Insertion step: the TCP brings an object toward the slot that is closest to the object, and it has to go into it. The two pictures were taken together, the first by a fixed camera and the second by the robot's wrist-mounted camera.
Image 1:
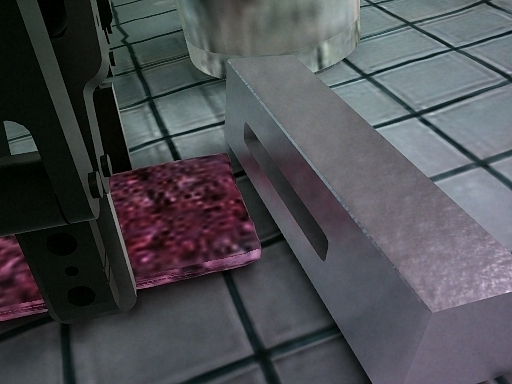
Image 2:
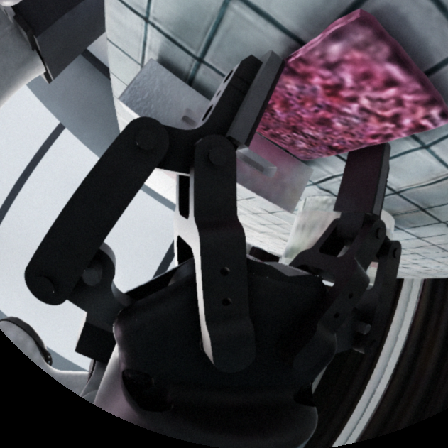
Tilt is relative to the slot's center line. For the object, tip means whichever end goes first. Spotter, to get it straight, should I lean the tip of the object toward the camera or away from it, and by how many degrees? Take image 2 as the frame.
Away from the camera, 12°

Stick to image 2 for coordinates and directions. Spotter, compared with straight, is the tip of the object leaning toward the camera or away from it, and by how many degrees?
Toward the camera, 12°

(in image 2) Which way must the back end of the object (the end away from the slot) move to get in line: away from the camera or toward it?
Toward it

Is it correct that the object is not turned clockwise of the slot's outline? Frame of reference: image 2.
Yes

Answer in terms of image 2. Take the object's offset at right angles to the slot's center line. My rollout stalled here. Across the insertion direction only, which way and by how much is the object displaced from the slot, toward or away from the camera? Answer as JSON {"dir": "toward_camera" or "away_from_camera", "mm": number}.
{"dir": "away_from_camera", "mm": 21}

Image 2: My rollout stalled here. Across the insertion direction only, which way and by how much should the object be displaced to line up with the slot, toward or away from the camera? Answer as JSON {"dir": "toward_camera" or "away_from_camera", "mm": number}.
{"dir": "toward_camera", "mm": 21}

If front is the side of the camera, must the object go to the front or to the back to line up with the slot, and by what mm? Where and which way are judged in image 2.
To the front, 21 mm.
